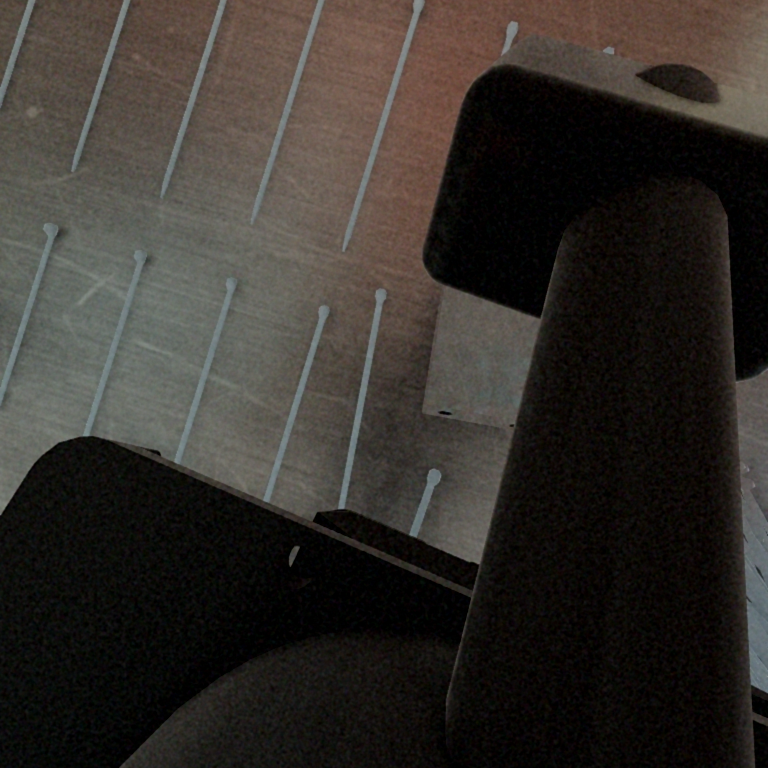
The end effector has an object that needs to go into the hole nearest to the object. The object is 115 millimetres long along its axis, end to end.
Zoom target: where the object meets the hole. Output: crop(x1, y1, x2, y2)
crop(360, 380, 540, 560)
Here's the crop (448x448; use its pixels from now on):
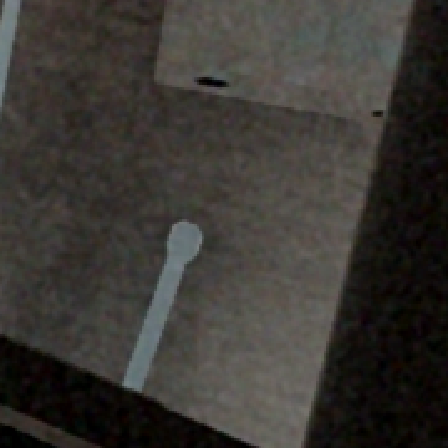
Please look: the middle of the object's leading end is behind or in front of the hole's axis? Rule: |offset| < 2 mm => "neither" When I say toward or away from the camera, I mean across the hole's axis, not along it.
behind
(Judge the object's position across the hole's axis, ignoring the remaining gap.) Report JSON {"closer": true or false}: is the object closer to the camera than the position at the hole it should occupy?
{"closer": false}
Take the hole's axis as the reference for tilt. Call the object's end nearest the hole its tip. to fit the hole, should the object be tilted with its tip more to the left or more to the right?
left
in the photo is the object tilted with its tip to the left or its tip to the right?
right
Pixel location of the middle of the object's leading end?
(190, 223)
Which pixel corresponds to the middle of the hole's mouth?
(211, 82)
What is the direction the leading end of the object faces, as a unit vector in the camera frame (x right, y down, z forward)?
[0.37, -0.87, 0.32]
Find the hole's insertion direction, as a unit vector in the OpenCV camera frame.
[0.18, -0.94, 0.29]
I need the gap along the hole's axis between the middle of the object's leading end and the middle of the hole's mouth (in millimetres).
19.9
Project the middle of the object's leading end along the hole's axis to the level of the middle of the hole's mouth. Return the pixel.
(209, 91)
